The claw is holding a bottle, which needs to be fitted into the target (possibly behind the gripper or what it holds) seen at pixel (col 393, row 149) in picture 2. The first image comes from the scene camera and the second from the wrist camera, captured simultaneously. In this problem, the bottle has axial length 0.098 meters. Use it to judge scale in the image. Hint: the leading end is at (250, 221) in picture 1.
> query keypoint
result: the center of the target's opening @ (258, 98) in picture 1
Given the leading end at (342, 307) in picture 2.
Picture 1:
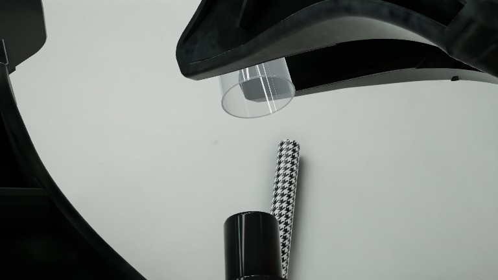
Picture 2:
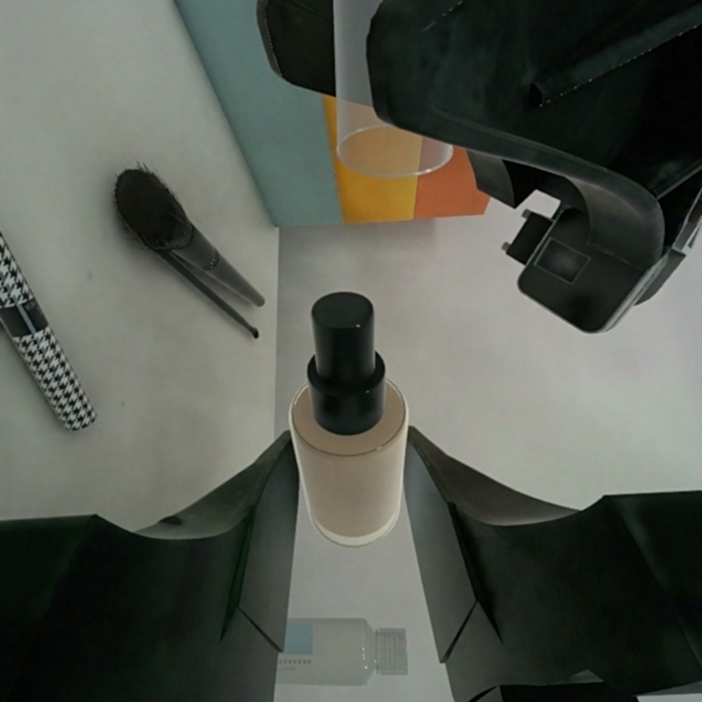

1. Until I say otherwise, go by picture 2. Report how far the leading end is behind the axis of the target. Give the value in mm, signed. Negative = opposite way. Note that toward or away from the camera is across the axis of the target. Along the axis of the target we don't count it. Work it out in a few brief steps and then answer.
Picture 2: leading end at (342, 307), target at (393, 149)
Picture 1: leading end at (250, 221), target at (258, 98)
Let g be the gap along the axis, d the offset away from picture 2's camera, and s the offset to the right in picture 2
s ≈ -11.4 mm
In picture 2 it looks 35.1 mm out along the axis: 0.92 g - 0.4 d - 0.03 s = 35.1
In picture 1 it looks -10.4 mm across the axis (right is positive): 0.99 d + 0.16 s = -10.4
Solving: g = 34.0 mm, d = -8.7 mm
So: -8.7
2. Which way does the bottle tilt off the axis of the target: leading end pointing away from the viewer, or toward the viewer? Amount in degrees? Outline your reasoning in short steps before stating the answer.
Leading end at (342, 307)
50 mm back along its center line: (349, 431)
If it were straight, that would be at (348, 413)
The difference has a component of 18.6 px toward the viewer
At about 2.62 px/mm, that's 18.6 / 2.62 = 7.1 mm
Its tail end leans asin(7.1 / 50) = 8° that way, so its leading end points away from the viewer
So: Away, 8°
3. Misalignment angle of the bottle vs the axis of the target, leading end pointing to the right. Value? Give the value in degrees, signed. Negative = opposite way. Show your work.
Leading end at (342, 307)
50 mm back along its center line: (349, 431)
If it were straight, that would be at (348, 413)
The difference has a component of 1.3 px to the right
At about 2.98 px/mm, that's 1.3 / 2.98 = 0.4 mm
Its tail end leans asin(0.4 / 50) = 0° that way
So: 0
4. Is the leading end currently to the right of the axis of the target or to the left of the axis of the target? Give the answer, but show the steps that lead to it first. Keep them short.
Leading end at (342, 307), target at (393, 149)
Gap along the axis ≈ 34.1 mm
Pushed straight in, it lands at (333, 172)
Its miss has a component of 60.1 px to the left
Scale that way ≈ 5.28 px/mm
Offset = 60.1 / 5.28 = 11.4 mm
So: Left
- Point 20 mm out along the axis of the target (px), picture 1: (272, 155)
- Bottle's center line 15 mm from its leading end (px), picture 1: (253, 269)
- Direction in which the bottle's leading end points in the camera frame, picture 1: [-0.05, -0.86, 0.51]
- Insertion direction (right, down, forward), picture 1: [-0.19, -0.85, 0.49]
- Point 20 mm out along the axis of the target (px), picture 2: (389, 237)
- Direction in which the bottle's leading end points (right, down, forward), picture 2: [-0.03, -0.74, -0.67]
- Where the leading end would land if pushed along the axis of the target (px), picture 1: (229, 122)
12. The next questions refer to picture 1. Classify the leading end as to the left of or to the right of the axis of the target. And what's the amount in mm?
Left, 10.2 mm
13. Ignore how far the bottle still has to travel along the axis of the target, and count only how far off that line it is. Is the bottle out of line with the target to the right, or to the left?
left
